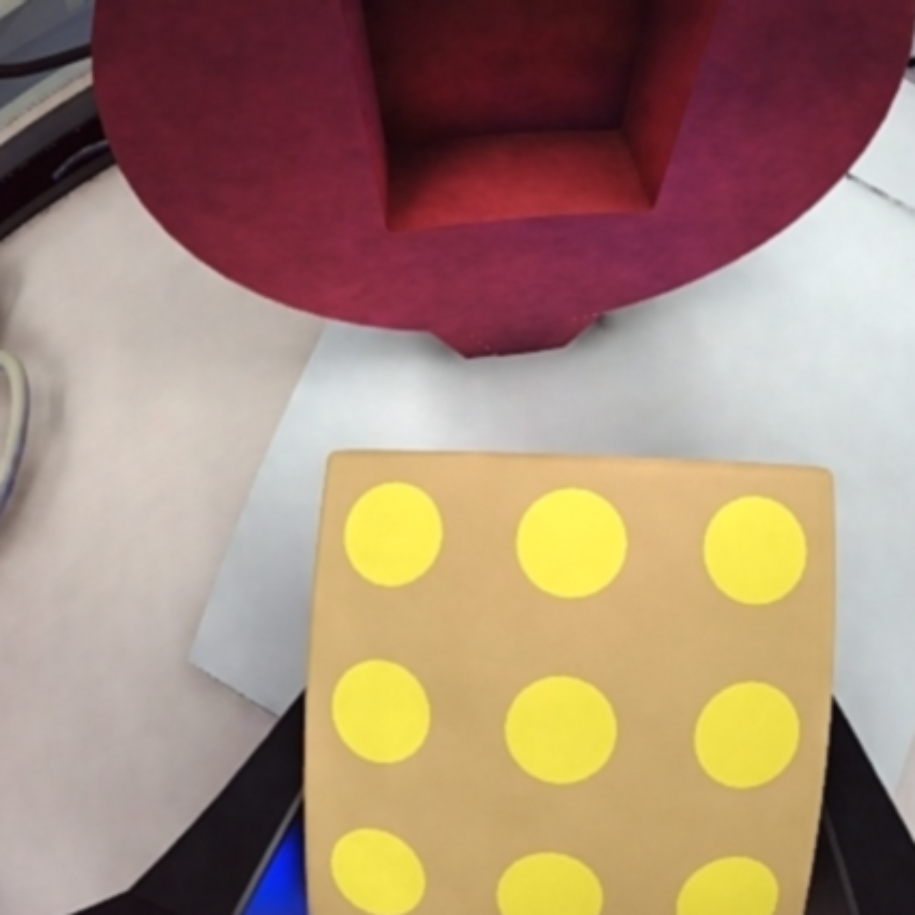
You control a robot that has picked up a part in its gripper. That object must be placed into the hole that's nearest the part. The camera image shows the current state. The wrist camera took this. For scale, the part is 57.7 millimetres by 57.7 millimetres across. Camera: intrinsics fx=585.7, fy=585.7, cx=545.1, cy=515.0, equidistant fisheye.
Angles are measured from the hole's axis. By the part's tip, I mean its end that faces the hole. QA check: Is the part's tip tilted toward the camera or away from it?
The tip is tilted 2° toward the camera.

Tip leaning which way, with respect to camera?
Toward the camera.

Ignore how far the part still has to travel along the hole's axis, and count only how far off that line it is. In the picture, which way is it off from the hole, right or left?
left

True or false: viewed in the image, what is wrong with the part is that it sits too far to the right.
False

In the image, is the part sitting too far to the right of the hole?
No

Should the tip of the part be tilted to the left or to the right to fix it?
The tip should be tilted to the left.

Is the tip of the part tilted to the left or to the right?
The tip is tilted to the right.

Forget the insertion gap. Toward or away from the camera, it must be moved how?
Toward the camera
